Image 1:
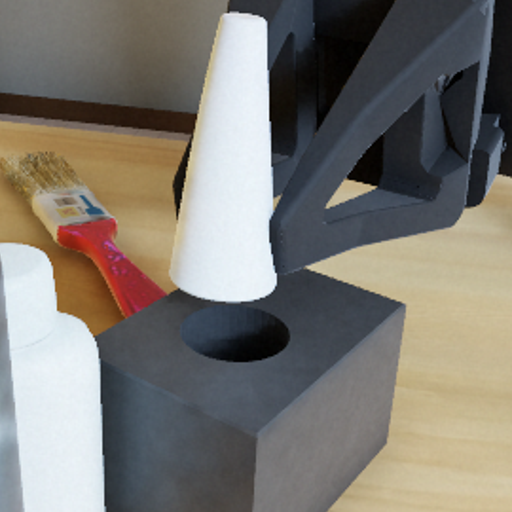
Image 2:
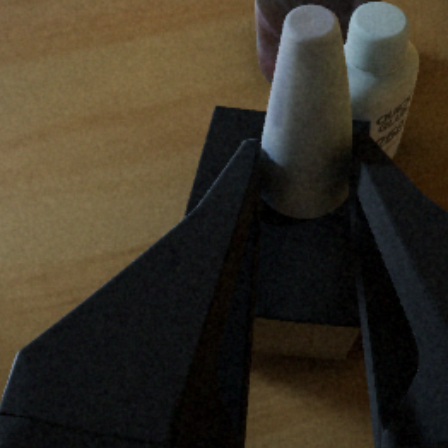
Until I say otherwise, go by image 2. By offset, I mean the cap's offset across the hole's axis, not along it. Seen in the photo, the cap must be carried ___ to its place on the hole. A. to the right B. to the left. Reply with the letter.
B

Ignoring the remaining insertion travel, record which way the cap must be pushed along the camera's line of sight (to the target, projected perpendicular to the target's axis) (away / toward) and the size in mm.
Away, 3.0 mm

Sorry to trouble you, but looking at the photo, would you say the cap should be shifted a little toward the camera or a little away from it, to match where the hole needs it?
away

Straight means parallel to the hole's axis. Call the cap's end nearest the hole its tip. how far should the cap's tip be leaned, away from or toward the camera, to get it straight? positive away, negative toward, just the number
-5°
